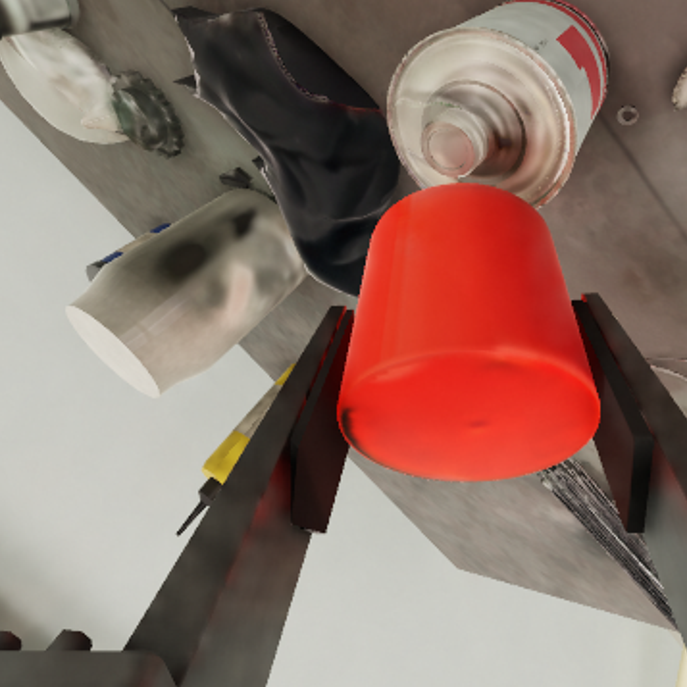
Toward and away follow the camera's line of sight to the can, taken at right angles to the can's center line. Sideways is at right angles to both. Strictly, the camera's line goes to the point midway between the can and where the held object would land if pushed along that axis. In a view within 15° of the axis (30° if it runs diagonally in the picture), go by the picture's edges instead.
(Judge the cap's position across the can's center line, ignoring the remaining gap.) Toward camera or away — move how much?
11 mm toward the camera.
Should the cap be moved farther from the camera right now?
No
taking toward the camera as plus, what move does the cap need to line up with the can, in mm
+11 mm
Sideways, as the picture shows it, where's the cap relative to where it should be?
Too far right
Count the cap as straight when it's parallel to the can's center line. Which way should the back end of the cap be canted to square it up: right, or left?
It should be canted left.
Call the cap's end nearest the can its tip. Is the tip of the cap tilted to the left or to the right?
The tip is tilted to the left.
